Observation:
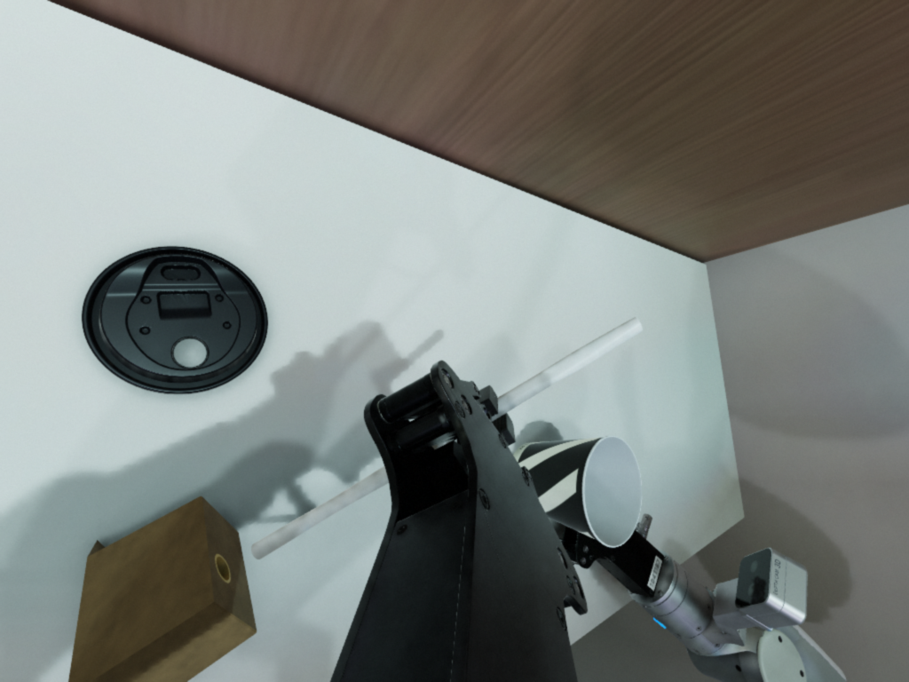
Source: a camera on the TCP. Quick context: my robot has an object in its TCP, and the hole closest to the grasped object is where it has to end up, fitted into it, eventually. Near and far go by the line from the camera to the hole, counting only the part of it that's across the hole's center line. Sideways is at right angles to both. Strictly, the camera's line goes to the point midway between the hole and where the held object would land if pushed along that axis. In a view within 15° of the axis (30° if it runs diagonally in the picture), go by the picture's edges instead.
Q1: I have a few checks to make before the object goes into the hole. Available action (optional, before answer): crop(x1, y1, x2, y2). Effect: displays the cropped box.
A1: crop(190, 520, 320, 650)
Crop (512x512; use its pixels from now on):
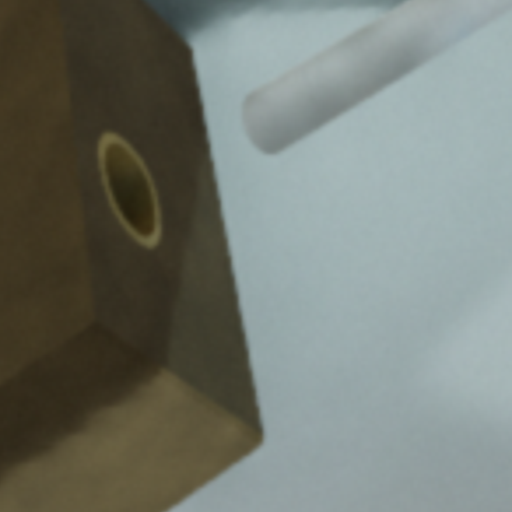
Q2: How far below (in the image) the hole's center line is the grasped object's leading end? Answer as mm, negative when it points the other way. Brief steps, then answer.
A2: Leading end at [266, 121], hole at [130, 188]
Gap along the axis ≈ 14.9 mm
Pushed straight in, it lands at [134, 203]
Its miss has a component of 15.0 px down in the image
Scale that way ≈ 8.88 px/mm
Offset = 15.0 / 8.88 = 1.7 mm
Final answer: 1.7
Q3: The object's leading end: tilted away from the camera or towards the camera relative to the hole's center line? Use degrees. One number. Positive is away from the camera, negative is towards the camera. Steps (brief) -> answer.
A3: If it were straight, the object would be seen about 76° from end-on
It's seen about 53° from end-on
Its rear end leans 76 - 53 = 23° towards the camera, so its leading end points away from the camera
Final answer: 23
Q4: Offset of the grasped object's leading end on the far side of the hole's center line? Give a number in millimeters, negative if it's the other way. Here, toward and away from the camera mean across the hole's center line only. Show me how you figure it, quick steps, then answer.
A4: Leading end at [266, 121], hole at [130, 188]
Gap along the axis ≈ 14.9 mm
Pushed straight in, it lands at [134, 203]
Its miss has a component of 2.8 px towards the camera
Scale that way ≈ 3.32 px/mm
Offset = 2.8 / 3.32 = 0.8 mm
Final answer: -0.8
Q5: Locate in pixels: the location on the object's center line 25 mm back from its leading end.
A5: [443, 16]
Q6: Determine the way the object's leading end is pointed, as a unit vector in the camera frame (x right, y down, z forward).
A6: [-0.86, 0.52, 0.02]
